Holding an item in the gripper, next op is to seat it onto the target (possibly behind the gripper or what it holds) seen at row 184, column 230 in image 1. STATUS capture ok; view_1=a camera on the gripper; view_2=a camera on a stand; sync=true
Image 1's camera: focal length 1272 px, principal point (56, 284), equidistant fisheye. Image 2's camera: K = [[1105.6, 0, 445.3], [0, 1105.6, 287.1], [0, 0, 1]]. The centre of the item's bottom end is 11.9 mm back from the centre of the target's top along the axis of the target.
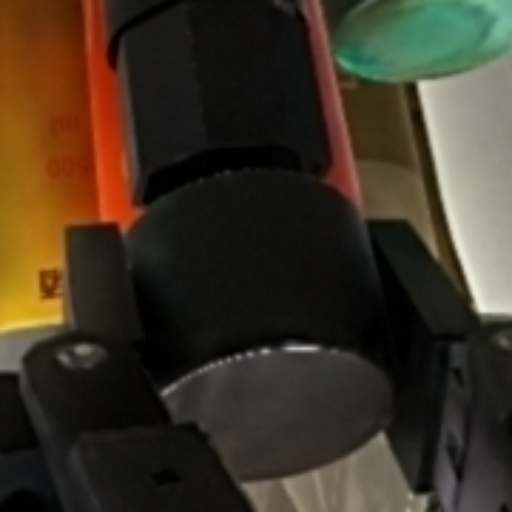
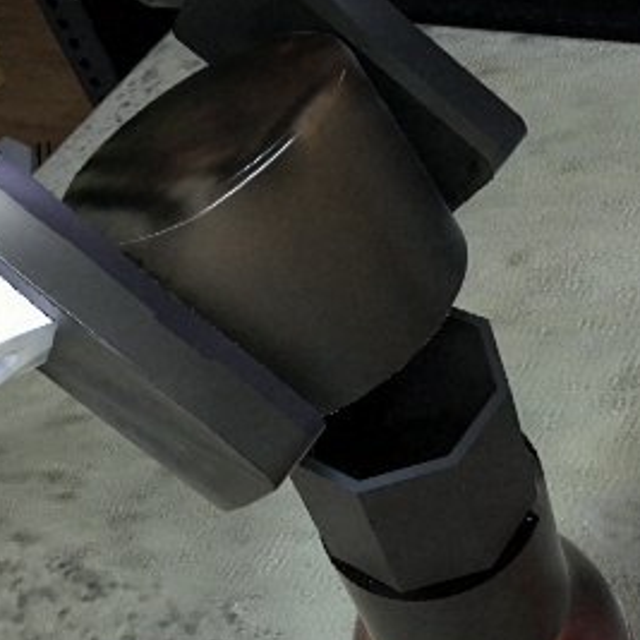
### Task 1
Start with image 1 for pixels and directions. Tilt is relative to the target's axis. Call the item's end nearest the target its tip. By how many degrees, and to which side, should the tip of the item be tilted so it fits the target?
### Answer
2° to the right
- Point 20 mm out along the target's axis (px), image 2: (340, 264)
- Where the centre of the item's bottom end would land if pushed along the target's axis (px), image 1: (228, 174)
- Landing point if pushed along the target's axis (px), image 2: (357, 380)
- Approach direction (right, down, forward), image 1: [-0.08, -0.94, 0.33]
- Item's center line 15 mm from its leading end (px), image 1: (257, 349)
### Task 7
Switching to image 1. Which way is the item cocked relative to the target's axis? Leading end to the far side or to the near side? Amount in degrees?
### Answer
18° to the far side
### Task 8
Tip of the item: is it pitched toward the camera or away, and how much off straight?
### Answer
Away, 18°
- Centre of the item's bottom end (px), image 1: (240, 255)
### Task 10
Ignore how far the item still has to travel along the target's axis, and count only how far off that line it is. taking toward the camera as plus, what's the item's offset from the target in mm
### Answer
+3.8 mm
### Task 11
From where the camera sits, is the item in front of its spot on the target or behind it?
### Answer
in front
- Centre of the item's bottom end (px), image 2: (329, 312)
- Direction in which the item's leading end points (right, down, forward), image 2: [0.46, 0.71, 0.53]
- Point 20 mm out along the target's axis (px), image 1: (249, 322)
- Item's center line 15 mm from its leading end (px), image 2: (253, 209)
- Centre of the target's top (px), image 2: (386, 385)
